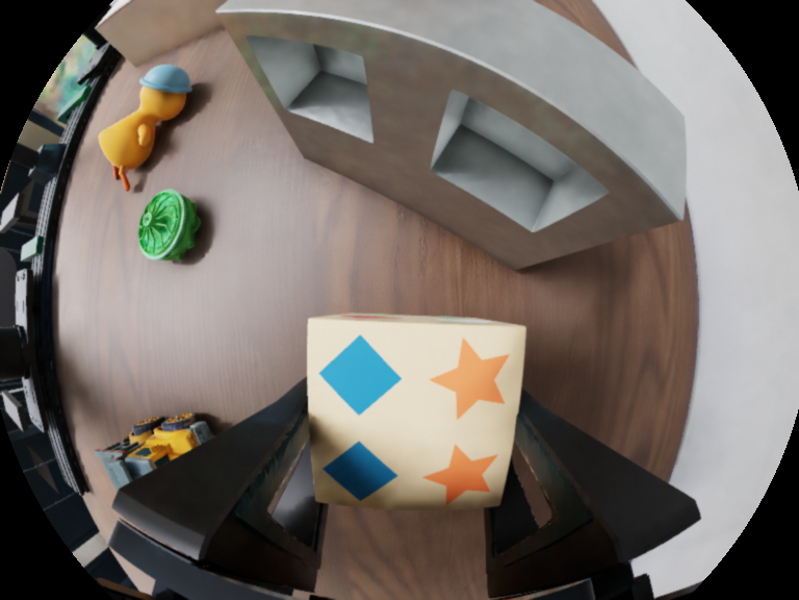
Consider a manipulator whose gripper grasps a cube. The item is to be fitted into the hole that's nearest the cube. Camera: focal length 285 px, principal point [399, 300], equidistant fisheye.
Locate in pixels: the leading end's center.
[415, 317]

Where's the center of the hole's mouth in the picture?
[505, 175]

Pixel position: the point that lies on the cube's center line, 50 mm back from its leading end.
[408, 466]

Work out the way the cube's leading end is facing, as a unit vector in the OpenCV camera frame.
[0.04, -1.00, 0.02]

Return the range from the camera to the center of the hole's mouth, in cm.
9.9 cm

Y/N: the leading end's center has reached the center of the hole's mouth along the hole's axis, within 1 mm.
No

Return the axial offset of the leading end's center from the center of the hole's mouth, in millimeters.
54.8 mm

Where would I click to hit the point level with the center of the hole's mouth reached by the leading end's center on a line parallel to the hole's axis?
[494, 173]

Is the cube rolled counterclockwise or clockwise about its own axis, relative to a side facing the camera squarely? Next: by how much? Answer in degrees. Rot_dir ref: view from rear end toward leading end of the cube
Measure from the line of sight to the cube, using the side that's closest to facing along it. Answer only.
Clockwise, 2°

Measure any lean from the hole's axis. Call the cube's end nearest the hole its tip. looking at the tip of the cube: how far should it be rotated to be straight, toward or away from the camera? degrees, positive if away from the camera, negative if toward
+3°

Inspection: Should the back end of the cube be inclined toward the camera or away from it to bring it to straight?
The back end should be inclined 3° toward the camera.

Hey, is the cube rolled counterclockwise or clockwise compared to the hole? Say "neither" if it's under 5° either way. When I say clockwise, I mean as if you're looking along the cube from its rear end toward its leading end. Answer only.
neither

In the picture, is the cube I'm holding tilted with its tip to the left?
Yes

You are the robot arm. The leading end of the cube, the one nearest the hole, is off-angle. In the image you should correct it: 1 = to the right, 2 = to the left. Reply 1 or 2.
1

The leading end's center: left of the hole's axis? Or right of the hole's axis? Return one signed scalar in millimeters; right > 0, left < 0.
-3.5

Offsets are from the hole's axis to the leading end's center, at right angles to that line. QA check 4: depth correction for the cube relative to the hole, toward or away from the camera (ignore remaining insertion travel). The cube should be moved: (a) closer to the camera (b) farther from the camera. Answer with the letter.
a

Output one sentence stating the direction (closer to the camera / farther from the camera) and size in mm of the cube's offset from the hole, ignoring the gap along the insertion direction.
The cube is 2.1 mm farther from the camera.
